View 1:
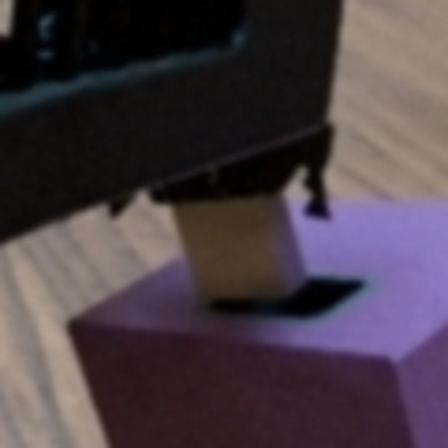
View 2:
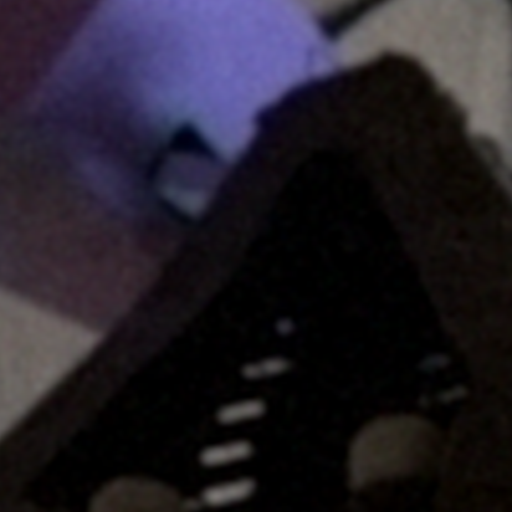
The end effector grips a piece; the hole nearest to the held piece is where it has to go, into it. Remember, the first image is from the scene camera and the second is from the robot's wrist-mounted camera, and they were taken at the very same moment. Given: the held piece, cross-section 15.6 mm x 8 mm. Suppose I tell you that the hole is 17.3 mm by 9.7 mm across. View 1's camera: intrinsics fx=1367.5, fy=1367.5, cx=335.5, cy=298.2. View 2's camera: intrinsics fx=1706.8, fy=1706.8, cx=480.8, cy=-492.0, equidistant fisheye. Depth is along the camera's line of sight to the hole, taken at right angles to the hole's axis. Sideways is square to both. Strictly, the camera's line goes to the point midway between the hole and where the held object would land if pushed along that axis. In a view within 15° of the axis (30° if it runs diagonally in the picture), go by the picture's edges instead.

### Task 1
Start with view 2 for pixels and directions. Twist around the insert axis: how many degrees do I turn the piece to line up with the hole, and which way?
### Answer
10.9°, clockwise
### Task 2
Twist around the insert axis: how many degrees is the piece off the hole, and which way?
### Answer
10.9°, counterclockwise
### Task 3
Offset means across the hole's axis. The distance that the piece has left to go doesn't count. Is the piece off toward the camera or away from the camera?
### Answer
toward the camera
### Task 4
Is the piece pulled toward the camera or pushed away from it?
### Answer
pulled
